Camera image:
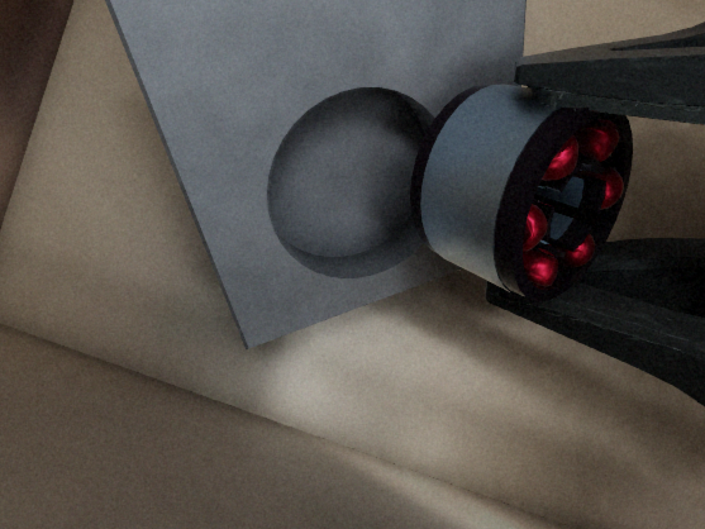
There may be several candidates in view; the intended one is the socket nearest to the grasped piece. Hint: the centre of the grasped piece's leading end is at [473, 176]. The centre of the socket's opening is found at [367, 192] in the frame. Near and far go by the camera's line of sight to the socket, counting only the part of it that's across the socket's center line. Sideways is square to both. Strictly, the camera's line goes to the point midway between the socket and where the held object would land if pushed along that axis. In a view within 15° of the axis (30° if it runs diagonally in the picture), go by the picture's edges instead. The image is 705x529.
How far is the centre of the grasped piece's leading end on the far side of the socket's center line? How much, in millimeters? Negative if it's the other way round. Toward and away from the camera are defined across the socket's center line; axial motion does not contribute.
14.4

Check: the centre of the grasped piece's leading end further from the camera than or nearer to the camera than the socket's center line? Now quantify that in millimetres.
Further, 14.4 mm

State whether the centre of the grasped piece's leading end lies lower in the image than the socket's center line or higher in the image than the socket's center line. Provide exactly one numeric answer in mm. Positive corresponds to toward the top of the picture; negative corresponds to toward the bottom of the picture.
15.2

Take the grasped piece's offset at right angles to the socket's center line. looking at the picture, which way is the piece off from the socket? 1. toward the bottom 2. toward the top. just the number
2

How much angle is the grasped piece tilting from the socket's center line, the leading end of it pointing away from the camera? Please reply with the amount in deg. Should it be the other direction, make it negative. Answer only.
-10

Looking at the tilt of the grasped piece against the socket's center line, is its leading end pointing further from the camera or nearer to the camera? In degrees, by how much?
Nearer, 10°

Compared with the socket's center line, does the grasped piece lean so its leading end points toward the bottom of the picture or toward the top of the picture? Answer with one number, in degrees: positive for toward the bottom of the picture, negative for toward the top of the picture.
11

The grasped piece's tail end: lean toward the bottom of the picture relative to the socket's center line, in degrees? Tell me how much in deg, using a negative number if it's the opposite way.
-11

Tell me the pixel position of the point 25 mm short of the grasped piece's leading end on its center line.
[582, 212]

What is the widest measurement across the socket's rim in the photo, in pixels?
200 px

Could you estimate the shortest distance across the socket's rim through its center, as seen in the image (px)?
175 px

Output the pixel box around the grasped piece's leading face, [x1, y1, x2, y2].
[410, 84, 526, 255]

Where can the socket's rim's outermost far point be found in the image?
[431, 233]

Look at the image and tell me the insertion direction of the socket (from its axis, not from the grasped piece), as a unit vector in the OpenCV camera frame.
[-0.45, -0.51, 0.73]

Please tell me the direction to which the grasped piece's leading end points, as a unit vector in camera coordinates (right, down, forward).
[-0.66, -0.40, 0.64]

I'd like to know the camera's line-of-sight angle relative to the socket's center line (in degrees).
31°

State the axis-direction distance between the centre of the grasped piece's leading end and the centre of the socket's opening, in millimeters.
7.2 mm

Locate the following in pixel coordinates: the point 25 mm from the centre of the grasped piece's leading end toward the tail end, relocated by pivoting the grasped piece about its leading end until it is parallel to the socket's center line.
[557, 225]

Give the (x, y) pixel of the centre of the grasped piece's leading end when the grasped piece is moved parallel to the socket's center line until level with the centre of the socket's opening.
[455, 165]
